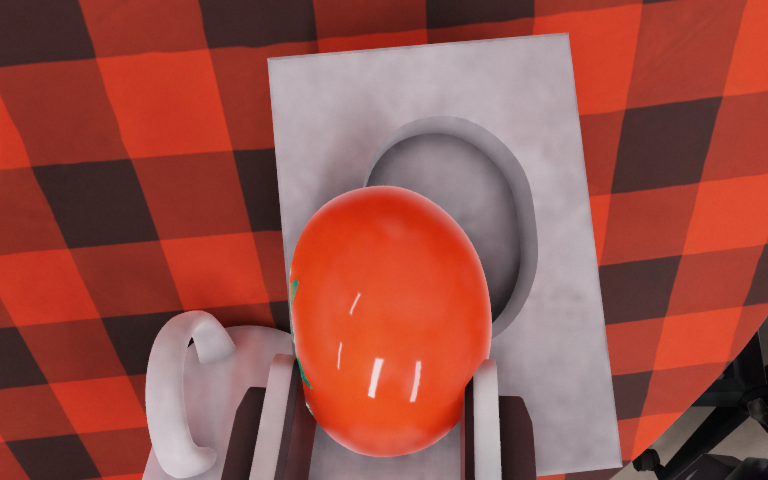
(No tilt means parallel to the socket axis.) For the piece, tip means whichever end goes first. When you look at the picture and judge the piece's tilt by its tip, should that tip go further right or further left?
The tip should go further right.
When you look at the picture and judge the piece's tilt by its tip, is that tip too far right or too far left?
The tip is too far left.
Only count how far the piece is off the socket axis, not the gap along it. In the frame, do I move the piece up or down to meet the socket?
up
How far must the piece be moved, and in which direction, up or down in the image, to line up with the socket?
21 mm up
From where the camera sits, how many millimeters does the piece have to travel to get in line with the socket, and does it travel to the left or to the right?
17 mm, to the right
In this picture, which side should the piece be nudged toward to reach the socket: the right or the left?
It should be nudged toward the right.
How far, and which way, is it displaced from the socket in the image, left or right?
17 mm left
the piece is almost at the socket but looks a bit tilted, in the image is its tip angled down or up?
its tip is angled up.
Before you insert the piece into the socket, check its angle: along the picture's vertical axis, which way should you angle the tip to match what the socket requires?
Down
